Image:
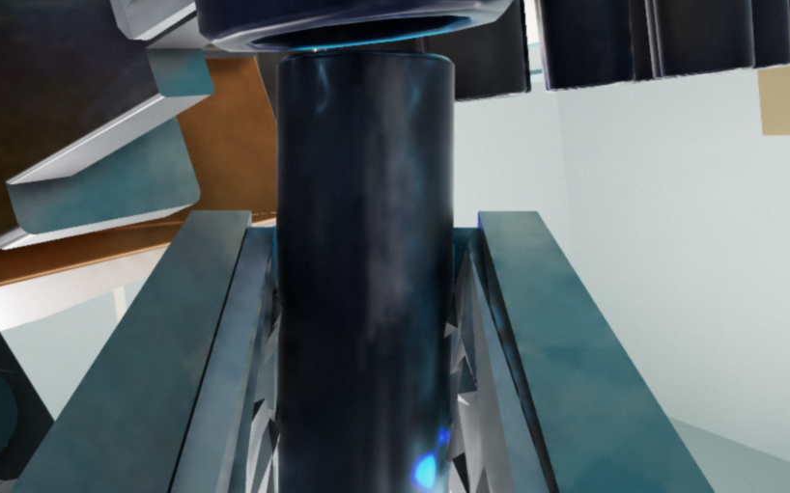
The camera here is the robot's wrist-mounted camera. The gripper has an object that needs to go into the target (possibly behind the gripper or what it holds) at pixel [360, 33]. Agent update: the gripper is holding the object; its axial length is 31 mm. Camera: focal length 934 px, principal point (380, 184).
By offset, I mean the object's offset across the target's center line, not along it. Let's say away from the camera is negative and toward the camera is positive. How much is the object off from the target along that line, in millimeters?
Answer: -8.6 mm
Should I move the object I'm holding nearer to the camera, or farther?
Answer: I should move it nearer.
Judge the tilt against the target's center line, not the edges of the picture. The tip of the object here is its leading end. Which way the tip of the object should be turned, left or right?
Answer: It should be turned to the left.
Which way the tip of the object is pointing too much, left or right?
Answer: It points too much to the right.
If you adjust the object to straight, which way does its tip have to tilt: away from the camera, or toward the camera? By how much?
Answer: Toward the camera, 3 degrees
